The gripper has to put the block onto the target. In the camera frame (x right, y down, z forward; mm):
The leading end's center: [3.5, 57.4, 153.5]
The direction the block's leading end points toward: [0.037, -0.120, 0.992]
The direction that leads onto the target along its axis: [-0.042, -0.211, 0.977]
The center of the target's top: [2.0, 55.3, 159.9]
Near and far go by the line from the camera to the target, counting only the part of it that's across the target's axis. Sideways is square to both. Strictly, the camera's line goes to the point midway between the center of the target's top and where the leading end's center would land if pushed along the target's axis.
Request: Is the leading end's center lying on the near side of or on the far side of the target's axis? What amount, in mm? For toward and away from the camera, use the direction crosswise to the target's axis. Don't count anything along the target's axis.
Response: 0.7 mm to the far side
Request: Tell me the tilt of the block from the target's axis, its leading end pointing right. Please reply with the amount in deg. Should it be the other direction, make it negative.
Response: 4
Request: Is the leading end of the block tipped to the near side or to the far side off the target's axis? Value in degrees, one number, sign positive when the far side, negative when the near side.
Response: 6
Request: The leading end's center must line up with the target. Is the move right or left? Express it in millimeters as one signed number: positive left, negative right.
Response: 1.2
